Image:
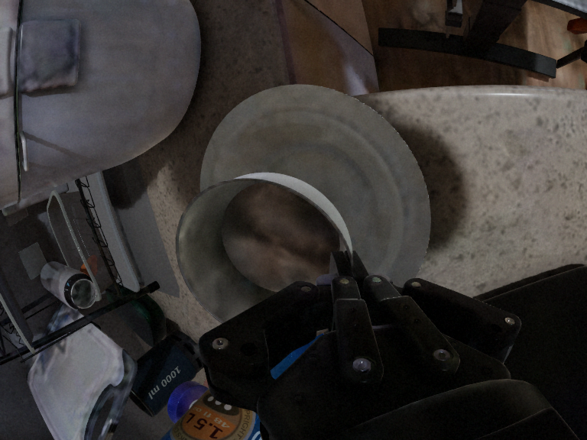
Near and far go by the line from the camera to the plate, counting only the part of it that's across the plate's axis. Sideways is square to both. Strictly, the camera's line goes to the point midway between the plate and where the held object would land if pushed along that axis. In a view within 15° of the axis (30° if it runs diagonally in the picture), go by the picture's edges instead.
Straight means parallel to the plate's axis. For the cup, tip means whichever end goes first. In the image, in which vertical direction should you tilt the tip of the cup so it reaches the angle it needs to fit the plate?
Down
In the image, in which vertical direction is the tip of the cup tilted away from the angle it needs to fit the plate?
Up
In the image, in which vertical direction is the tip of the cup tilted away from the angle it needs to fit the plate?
Up
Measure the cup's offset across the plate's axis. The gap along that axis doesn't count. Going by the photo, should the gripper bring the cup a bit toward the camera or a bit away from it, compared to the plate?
A bit away from the camera, 18 mm.
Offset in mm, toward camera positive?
18 mm
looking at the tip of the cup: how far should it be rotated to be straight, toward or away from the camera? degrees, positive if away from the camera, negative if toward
-10°
